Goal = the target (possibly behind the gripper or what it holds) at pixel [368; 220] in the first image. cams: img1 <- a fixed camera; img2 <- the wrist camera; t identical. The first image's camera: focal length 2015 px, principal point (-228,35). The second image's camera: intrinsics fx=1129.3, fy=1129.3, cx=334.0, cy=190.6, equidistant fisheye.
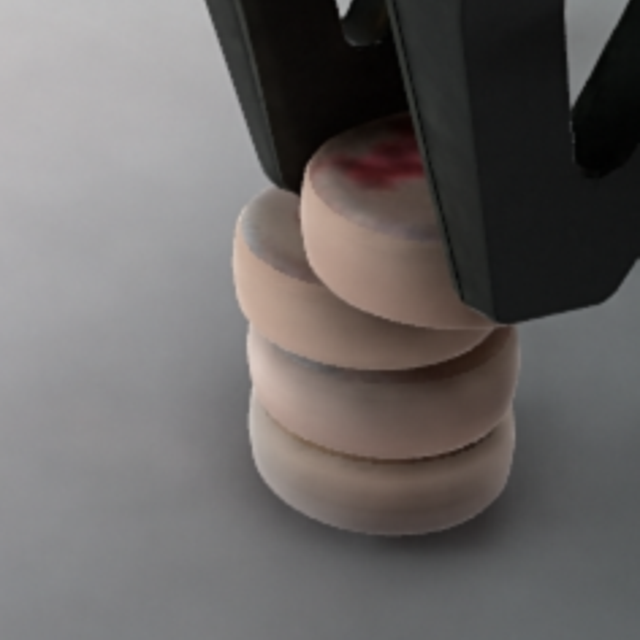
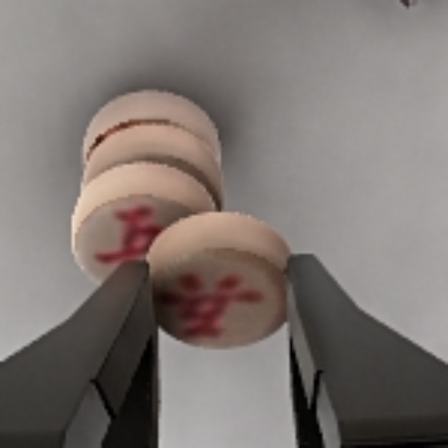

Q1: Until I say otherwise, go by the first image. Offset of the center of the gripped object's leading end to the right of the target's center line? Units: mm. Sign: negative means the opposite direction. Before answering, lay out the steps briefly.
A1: Leading end at (449,260), target at (368,220)
Gap along the axis ≈ 2.6 mm
Pushed straight on, it lands at (448,283)
Its miss has a component of 81.2 px right
Scale that way ≈ 10.79 px/mm
Offset = 81.2 / 10.79 = 7.5 mm
=> 7.5
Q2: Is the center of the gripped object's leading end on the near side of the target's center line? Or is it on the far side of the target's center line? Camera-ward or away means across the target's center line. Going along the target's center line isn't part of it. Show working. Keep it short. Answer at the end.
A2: The first image: leading end at (449,260), target at (368,220)
The second image: leading end at (220,262), target at (144,251)
Let g be the gap along the axis, d the offset away from the first image's camera, and s the offset to the right in the first image
s ≈ 7.5 mm
In the first image it looks -3.5 mm out along the axis: 0.86 g + 0.51 d - 0.01 s = -3.5
In the second image it looks 13.4 mm across the axis (right is positive): -0.87 d + 0.5 s = 13.4
Solving: g = 2.6 mm, d = -11.1 mm
=> Near side
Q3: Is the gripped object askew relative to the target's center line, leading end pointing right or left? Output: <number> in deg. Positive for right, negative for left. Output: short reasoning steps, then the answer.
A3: Leading end at (449,260)
10 mm back along its center line: (450,167)
If it were straight, that would be at (452,167)
The difference has a component of 1.9 px left
At about 11.5 px/mm, that's 1.9 / 11.5 = 0.2 mm
Its rear end leans asin(0.2 / 10) = 1° that way, so its leading end points right
=> 1
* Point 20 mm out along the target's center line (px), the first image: (370,40)
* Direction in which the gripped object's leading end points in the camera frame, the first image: [0.13, 0.90, 0.41]
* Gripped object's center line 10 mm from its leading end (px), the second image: (220,303)
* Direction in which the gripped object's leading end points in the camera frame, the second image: [-0.08, -0.66, 0.75]
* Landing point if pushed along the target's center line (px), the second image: (220,252)
